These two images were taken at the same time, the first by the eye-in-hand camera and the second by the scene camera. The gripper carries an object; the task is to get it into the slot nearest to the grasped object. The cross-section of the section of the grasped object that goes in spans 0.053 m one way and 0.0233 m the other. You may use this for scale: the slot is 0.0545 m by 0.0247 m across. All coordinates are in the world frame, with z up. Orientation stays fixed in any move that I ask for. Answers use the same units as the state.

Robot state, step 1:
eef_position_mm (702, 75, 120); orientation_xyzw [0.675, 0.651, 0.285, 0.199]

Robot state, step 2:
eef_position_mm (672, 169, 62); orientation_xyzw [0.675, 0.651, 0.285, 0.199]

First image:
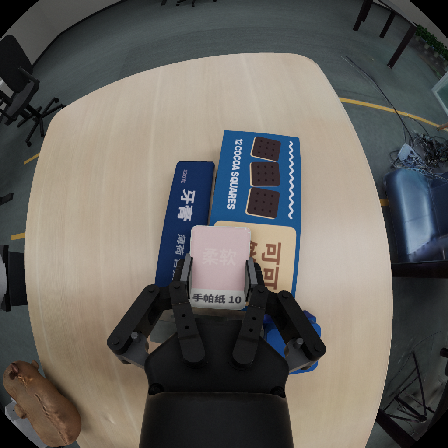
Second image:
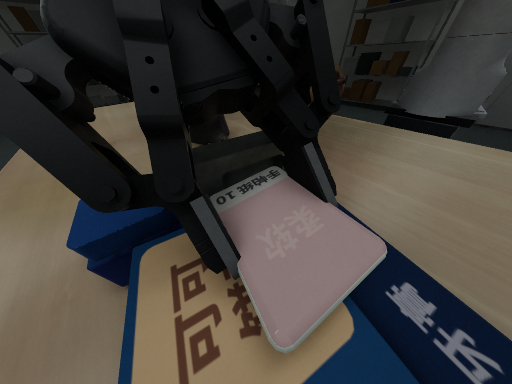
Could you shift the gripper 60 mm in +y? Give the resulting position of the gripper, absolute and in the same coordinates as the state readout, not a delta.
(672, 229, 62)
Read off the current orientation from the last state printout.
[0.675, 0.651, 0.285, 0.199]
